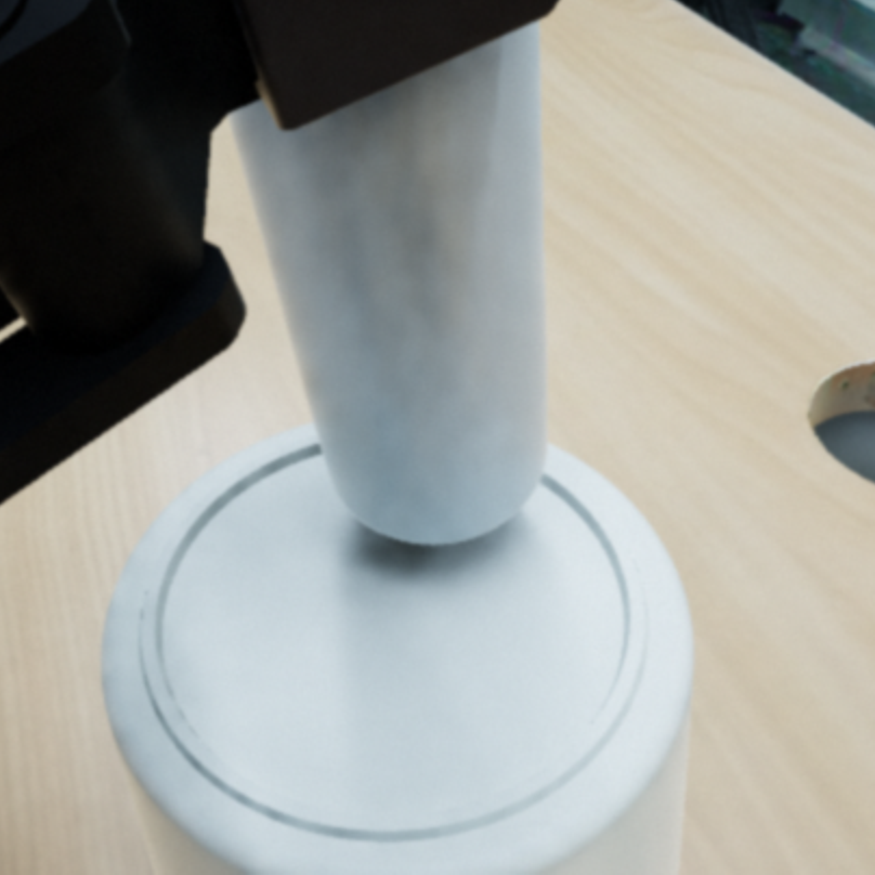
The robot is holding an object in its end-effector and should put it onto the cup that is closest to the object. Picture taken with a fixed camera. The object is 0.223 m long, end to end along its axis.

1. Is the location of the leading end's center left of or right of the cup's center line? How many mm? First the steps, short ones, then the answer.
Leading end at (437, 457), cup at (388, 601)
Gap along the axis ≈ 10.7 mm
Pushed straight on, it lands at (439, 521)
Its miss has a component of 55.7 px right
Scale that way ≈ 8.75 px/mm
Offset = 55.7 / 8.75 = 6.4 mm
Answer: right, 6.4 mm
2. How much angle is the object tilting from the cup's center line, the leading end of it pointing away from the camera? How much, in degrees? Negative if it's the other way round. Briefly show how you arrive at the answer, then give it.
Leading end at (437, 457)
30 mm back along its center line: (407, 265)
If it were straight, that would be at (428, 229)
The difference has a component of 29.6 px toward the camera
At about 6.09 px/mm, that's 29.6 / 6.09 = 4.9 mm
Its upper end leans asin(4.9 / 30) = 9° that way, so its leading end points away from the camera
Answer: 9
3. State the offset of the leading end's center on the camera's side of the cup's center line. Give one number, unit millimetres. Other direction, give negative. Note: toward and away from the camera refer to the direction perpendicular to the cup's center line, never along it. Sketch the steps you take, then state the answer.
Leading end at (437, 457), cup at (388, 601)
Gap along the axis ≈ 10.7 mm
Pushed straight on, it lands at (439, 521)
Its miss has a component of 77.8 px away from the camera
Scale that way ≈ 6.75 px/mm
Offset = 77.8 / 6.75 = 11.5 mm
Answer: -11.5
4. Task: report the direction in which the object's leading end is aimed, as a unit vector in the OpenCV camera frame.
[0.17, 0.62, 0.77]
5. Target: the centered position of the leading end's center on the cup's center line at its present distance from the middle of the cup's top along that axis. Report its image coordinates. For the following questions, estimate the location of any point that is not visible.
(382, 538)
